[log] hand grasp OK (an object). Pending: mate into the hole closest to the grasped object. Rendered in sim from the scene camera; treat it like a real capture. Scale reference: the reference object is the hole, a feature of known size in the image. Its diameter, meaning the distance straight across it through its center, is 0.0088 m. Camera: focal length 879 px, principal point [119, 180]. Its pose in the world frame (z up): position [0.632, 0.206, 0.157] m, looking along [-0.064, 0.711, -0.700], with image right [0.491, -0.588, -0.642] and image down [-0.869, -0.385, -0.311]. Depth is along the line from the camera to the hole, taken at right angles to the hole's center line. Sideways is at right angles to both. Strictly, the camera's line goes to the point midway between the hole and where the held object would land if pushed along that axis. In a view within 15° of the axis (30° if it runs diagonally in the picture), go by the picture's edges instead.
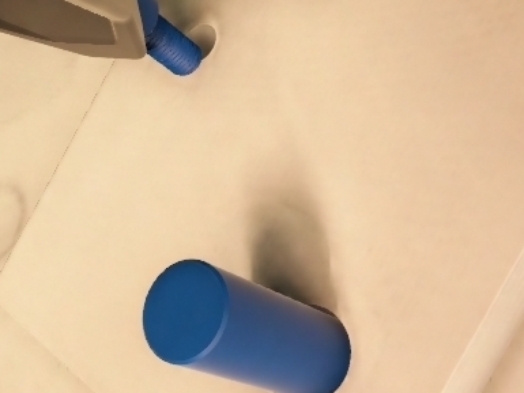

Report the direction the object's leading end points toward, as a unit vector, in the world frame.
[-0.03, 0.08, -1.00]
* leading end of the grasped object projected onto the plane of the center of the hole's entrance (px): [190, 62]
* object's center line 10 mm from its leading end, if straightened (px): [158, 40]
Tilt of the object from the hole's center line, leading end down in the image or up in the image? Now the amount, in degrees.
down, 2 deg
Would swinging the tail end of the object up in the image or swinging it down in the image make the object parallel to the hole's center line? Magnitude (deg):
down, 2 deg
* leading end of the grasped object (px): [186, 59]
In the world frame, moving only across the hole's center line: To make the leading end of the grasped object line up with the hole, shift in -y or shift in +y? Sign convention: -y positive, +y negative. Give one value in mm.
-0.9
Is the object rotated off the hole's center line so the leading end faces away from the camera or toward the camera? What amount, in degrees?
away, 4 deg
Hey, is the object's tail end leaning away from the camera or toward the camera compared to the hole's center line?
toward
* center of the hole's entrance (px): [198, 42]
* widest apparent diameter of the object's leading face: 37 px
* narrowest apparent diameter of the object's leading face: 27 px
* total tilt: 5 deg
